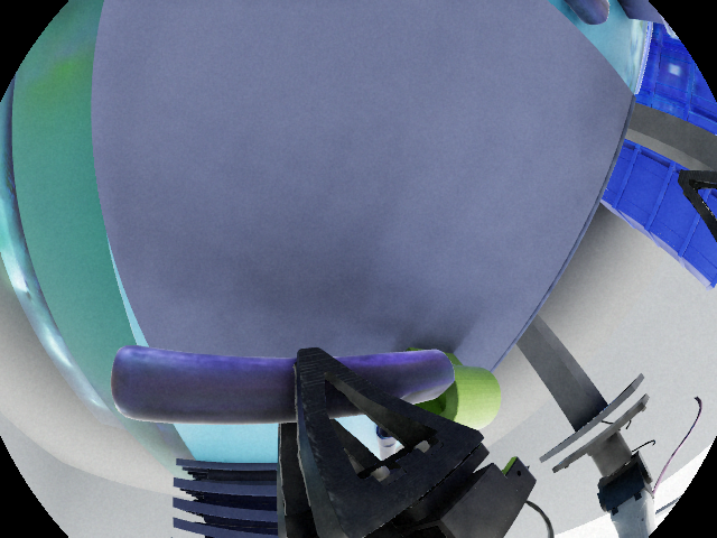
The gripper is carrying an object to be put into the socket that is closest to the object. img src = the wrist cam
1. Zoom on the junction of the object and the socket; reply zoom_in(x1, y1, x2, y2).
zoom_in(250, 230, 500, 480)
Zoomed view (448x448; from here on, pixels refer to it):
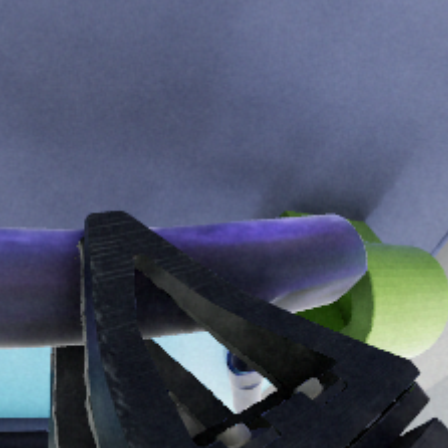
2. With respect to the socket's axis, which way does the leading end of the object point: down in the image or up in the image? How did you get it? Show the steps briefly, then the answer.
Leading end at (333, 258)
50 mm back along its center line: (224, 275)
If it were straight, that would be at (225, 249)
The difference has a component of 26.2 px down in the image
At about 3.15 px/mm, that's 26.2 / 3.15 = 8.3 mm
Its rear end leans asin(8.3 / 50) = 10° that way, so its leading end points up in the image
Answer: Up
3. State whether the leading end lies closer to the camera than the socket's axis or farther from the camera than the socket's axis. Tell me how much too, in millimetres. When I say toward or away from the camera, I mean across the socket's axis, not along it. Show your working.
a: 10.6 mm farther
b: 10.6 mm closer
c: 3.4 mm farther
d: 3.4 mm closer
Leading end at (333, 258), socket at (318, 306)
Gap along the axis ≈ 4.4 mm
Pushed straight in, it lands at (341, 259)
Its miss has a component of 20.2 px closer to the camera
Scale that way ≈ 1.91 px/mm
Offset = 20.2 / 1.91 = 10.6 mm
Answer: b
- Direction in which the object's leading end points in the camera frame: [0.85, 0.13, 0.51]
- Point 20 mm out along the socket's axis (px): (280, 307)
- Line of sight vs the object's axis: 43°
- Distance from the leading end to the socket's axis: 21.6 mm
